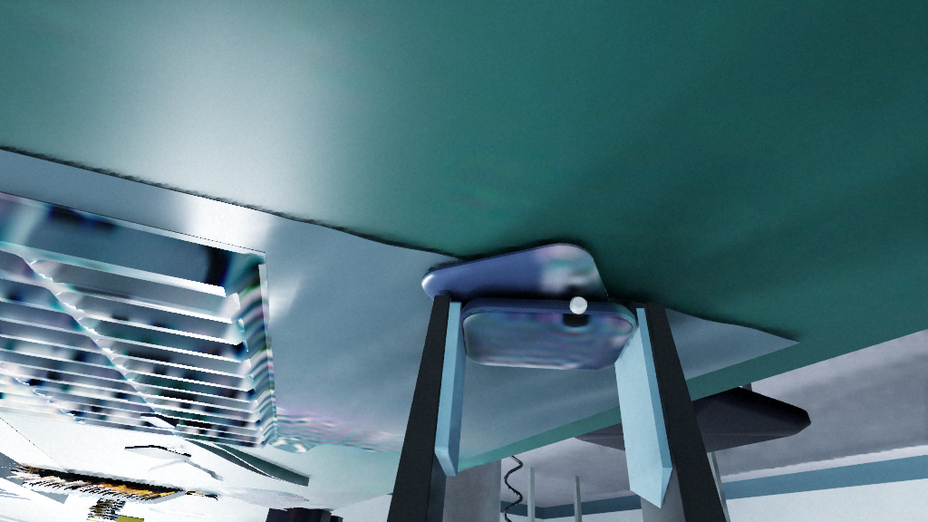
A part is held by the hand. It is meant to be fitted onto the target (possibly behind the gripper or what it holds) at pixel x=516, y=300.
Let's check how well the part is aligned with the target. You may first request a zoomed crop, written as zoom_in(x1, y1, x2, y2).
zoom_in(310, 82, 750, 522)
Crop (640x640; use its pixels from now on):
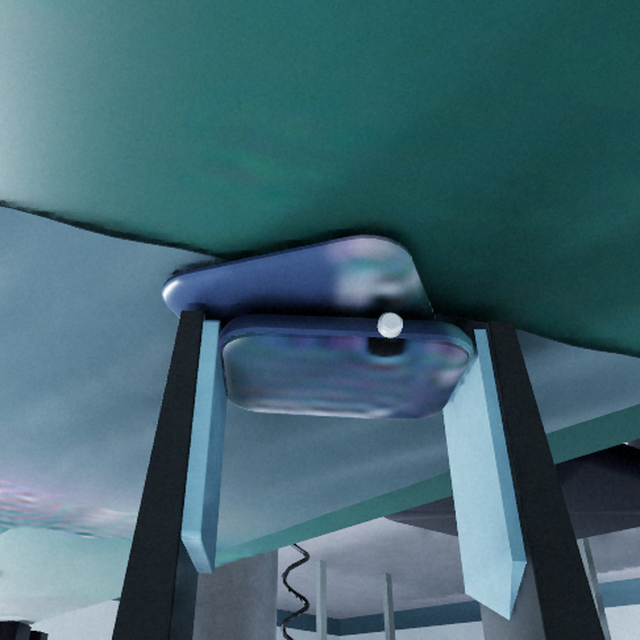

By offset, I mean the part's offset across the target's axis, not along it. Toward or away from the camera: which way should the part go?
Toward the camera

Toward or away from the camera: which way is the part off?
Away from the camera

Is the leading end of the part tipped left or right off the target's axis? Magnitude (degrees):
0°

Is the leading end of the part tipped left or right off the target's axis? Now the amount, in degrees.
0°

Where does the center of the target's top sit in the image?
[300, 317]

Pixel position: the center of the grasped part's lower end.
[338, 353]

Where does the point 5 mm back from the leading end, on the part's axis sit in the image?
[339, 377]

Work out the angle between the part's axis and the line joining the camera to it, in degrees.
63

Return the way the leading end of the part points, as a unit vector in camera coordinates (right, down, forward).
[0.08, -0.82, 0.57]

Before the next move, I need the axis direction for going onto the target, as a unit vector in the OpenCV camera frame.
[0.07, -0.81, 0.58]

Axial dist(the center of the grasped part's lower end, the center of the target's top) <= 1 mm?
No

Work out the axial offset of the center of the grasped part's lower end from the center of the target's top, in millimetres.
4.0

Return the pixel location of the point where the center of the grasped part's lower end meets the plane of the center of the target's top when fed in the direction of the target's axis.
[338, 335]

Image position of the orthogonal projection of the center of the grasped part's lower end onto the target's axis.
[300, 336]
